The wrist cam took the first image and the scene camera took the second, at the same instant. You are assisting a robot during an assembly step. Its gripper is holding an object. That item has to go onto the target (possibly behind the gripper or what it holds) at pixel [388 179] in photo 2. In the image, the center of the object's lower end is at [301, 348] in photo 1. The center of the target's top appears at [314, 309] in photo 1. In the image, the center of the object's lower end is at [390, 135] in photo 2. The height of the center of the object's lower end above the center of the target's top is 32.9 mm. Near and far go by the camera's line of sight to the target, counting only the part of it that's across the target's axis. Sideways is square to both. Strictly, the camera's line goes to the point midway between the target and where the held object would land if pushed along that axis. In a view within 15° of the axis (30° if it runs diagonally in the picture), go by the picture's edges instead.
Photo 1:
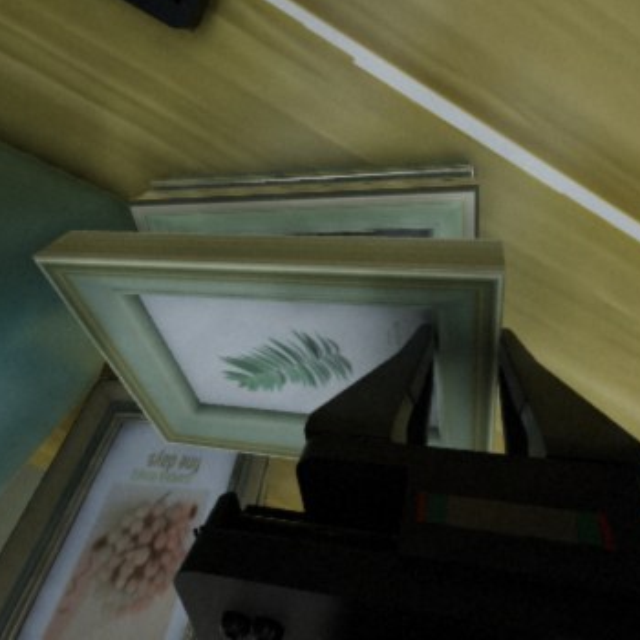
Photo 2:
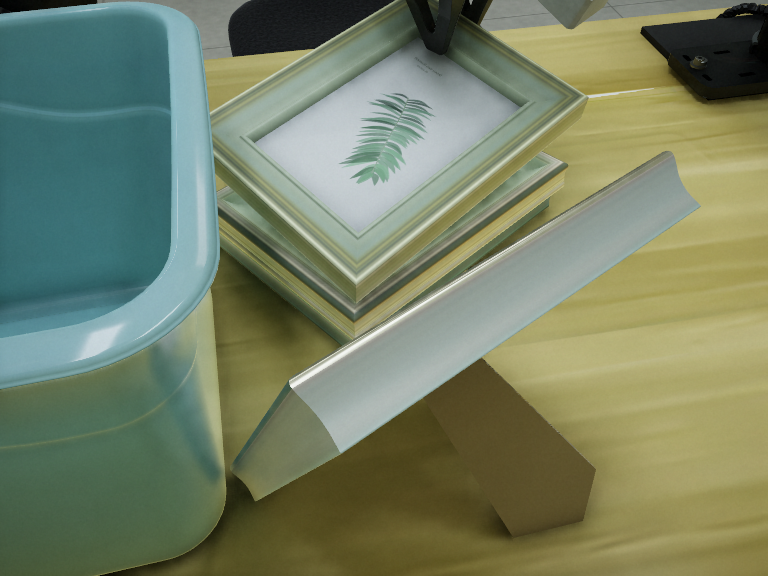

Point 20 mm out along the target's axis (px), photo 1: [305, 331]
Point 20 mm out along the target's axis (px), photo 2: [388, 153]
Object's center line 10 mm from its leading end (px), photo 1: [293, 365]
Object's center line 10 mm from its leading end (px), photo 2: [391, 123]
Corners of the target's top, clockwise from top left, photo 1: [126, 203], [478, 188], [476, 399], [188, 402]
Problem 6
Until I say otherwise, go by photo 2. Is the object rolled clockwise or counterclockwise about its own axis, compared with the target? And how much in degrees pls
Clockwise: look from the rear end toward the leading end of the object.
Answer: Counterclockwise, 0.4°
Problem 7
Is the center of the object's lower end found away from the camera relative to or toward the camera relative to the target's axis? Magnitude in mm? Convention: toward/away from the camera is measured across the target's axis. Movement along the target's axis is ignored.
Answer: 0 mm
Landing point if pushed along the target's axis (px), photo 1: [317, 310]
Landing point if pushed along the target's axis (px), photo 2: [391, 178]
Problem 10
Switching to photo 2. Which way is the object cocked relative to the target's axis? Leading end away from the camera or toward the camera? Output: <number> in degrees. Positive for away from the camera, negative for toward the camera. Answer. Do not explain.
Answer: 12.8
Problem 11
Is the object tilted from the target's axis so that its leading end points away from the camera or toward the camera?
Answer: Away
